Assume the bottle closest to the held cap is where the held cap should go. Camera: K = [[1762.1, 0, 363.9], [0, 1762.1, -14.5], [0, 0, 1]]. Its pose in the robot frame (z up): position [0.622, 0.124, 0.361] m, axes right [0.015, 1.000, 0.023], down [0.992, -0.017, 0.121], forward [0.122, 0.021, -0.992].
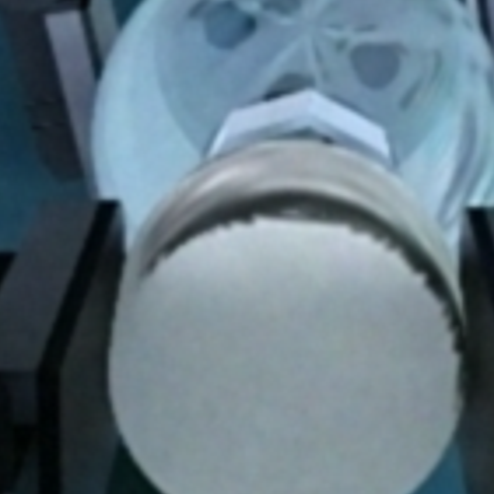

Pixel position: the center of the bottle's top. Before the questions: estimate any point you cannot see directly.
(297, 225)

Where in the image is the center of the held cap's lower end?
(290, 291)

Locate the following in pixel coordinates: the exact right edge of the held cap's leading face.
(451, 290)

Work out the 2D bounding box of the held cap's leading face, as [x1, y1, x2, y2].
[128, 138, 450, 439]

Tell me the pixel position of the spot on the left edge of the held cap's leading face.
(128, 293)

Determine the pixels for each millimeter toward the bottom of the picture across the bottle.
8.7

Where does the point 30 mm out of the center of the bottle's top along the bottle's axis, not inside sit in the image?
(292, 306)

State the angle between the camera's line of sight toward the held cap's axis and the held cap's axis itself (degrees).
22°

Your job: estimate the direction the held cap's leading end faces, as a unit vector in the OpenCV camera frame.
[-0.03, -0.22, 0.98]

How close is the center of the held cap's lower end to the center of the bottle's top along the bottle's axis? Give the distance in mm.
Hard to tell when looking along the axis: roughly 20 to 41 mm. A look from the side would help.

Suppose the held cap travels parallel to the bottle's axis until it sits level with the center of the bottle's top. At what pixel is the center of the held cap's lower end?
(296, 203)

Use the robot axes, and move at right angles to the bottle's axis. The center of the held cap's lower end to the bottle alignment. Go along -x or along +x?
+x

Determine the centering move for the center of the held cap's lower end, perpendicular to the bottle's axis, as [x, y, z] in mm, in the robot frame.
[2.6, 0.1, 0.0]

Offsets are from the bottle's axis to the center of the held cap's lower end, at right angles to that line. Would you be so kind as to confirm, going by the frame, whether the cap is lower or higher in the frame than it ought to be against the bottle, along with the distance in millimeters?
Higher, 2.6 mm

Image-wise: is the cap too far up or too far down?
Too far up

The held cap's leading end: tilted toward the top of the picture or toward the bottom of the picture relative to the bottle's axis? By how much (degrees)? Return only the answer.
up, 6°

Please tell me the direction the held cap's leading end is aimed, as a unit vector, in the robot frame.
[-0.10, -0.01, -1.00]
